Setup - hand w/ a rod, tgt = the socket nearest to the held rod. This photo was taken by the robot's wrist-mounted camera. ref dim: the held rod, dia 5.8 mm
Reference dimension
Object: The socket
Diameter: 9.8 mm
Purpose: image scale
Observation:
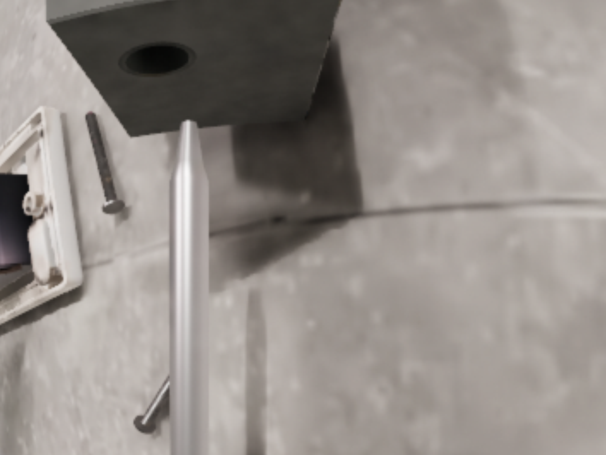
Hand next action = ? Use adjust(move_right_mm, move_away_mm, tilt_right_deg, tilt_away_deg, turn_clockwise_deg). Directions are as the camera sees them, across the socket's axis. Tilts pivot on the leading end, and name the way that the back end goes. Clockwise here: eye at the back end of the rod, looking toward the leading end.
adjust(-3.7, -0.2, 5, 2, 0)
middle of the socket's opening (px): (157, 60)
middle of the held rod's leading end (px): (188, 123)
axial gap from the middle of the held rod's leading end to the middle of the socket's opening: 12.2 mm
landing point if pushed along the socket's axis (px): (181, 58)
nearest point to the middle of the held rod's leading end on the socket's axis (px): (164, 125)
